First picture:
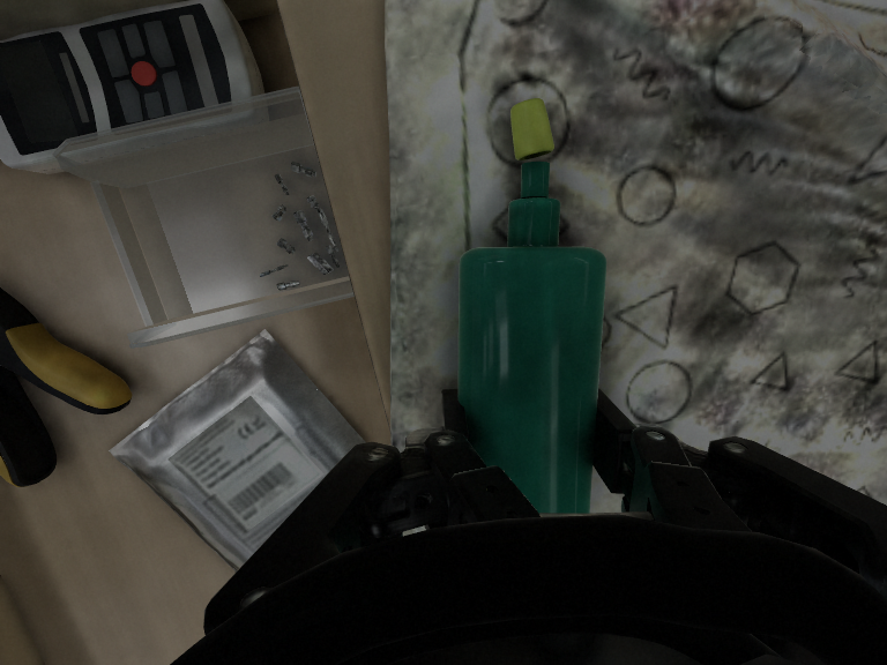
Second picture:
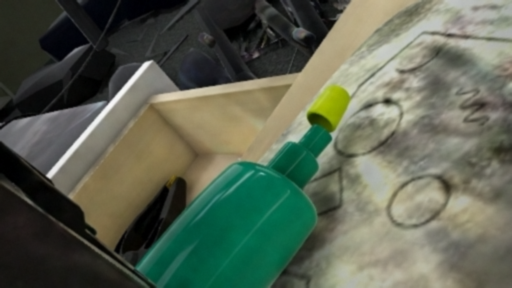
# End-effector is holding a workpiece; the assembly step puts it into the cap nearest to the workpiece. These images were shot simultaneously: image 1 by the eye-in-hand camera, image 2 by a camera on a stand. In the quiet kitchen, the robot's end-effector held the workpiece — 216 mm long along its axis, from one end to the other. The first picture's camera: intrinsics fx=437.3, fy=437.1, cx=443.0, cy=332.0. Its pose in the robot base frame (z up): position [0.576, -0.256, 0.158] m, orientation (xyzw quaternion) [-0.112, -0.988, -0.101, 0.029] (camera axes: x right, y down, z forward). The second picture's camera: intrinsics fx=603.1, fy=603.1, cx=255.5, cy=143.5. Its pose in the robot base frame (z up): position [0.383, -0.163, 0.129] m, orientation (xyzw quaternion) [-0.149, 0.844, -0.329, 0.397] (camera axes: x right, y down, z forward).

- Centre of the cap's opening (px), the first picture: [535, 155]
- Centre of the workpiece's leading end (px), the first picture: [535, 164]
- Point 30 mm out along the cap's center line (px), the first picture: [551, 253]
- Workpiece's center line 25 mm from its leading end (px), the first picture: [532, 246]
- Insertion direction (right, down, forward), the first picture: [-0.21, -0.95, -0.21]
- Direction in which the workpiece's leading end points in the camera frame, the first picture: [0.00, -0.98, -0.19]
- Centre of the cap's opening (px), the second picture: [320, 122]
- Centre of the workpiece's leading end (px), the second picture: [322, 132]
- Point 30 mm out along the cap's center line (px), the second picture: [278, 188]
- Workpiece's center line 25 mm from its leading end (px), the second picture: [277, 184]
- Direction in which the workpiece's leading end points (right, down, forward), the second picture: [0.64, -0.72, 0.27]
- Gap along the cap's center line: 2.2 mm
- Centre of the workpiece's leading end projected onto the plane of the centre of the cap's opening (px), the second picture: [325, 128]
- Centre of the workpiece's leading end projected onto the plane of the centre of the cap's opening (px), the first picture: [534, 156]
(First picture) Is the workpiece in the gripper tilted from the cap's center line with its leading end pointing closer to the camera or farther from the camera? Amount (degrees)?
4° farther
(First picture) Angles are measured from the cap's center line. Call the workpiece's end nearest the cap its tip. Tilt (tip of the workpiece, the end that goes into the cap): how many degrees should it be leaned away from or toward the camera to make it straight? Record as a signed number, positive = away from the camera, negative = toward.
-4°
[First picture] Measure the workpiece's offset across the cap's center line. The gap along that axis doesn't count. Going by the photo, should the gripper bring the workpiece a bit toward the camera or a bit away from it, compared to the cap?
A bit toward the camera, 2.9 mm.
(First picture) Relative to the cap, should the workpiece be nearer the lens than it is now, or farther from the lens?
Nearer
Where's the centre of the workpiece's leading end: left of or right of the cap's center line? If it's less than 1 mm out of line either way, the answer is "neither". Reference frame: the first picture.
neither
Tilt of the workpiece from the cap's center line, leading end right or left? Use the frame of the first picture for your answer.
Right
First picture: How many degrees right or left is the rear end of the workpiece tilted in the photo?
12° left.
